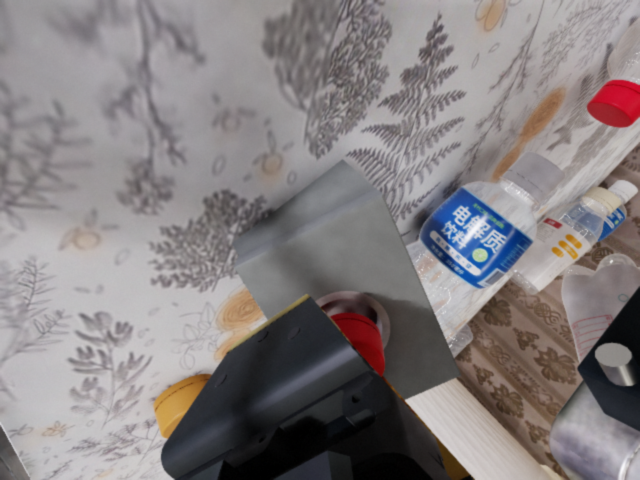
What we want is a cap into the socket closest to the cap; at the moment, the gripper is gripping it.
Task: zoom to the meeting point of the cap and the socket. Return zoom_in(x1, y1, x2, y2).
zoom_in(270, 250, 410, 390)
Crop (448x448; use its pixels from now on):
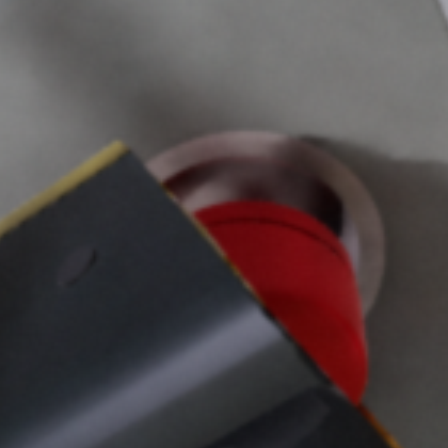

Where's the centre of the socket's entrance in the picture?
(238, 265)

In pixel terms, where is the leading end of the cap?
(248, 283)

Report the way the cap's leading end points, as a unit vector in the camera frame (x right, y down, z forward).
[0.05, -0.44, 0.90]

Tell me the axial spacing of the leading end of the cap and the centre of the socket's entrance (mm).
3 mm

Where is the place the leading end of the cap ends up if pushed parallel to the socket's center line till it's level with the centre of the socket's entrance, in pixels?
(245, 272)

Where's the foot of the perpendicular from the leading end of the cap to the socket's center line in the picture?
(240, 277)

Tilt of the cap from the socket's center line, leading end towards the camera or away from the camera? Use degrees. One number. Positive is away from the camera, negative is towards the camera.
-6.0

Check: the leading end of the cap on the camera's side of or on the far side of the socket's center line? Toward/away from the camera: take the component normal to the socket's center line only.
far side

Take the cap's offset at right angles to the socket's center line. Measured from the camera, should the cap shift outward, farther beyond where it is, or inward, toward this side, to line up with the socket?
Inward

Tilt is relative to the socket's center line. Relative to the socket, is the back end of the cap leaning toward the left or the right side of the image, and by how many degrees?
Toward the left side, 8.4 degrees

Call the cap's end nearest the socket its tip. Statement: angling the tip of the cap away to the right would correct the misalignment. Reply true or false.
false

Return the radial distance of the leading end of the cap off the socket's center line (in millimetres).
2 mm
